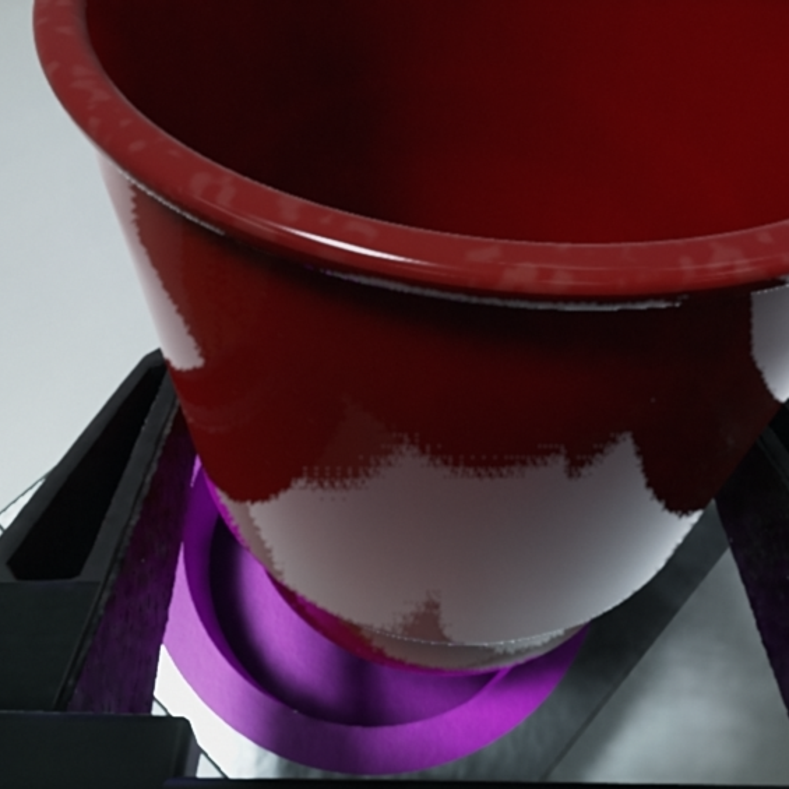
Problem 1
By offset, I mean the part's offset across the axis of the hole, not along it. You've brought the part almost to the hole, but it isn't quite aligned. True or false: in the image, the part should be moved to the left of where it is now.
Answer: True
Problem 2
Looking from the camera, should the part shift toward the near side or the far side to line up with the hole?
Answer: Near side
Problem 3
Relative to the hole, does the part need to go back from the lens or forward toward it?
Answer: Forward toward the lens, 2.6 mm.
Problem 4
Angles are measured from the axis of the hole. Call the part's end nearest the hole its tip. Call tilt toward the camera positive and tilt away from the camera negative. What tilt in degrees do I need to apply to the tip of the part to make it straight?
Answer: -14°
